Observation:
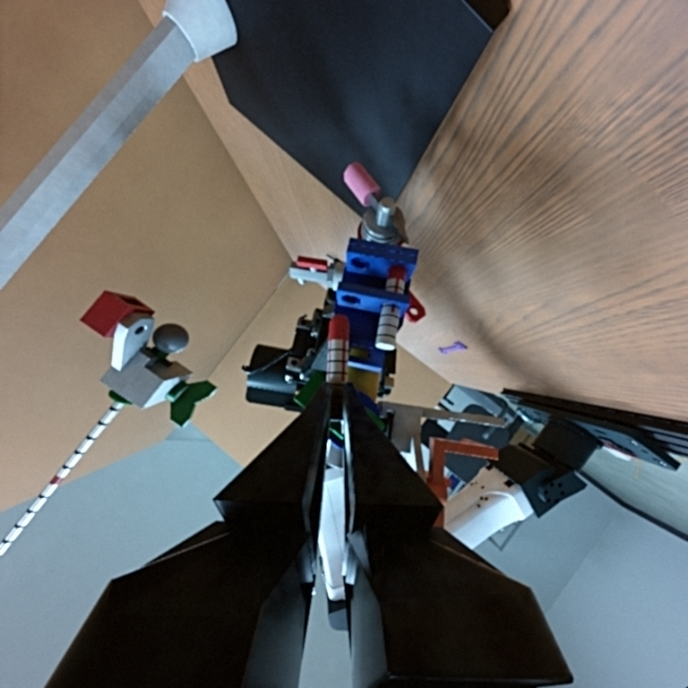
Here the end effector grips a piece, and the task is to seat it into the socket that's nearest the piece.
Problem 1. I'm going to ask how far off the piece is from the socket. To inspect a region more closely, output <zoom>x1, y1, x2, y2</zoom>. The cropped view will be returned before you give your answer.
<zoom>250, 250, 420, 420</zoom>
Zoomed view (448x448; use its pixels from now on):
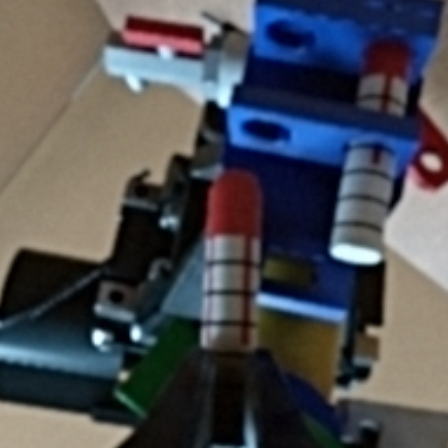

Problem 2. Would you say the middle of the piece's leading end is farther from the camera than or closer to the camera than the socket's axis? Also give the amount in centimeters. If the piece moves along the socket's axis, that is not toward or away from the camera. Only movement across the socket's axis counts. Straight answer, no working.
0.58 cm closer

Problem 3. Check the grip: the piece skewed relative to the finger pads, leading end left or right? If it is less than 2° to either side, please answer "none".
none

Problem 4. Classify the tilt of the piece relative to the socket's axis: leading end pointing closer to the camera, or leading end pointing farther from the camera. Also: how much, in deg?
0.2° closer

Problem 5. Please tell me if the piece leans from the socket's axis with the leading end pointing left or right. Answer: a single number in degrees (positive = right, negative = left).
-10.4

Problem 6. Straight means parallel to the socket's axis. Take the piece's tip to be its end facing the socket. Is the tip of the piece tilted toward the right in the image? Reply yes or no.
no

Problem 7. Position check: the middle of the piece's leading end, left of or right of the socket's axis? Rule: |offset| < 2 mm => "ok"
left

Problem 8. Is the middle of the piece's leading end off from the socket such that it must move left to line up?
no
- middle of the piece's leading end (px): (235, 176)
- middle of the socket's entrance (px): (267, 132)
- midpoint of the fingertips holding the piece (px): (230, 373)
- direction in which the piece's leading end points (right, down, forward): [0.03, -0.98, 0.21]

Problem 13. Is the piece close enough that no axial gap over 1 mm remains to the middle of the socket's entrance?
no
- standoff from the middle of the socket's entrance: 1.21 cm
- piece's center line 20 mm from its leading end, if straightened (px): (211, 284)
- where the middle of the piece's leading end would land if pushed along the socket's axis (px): (250, 114)
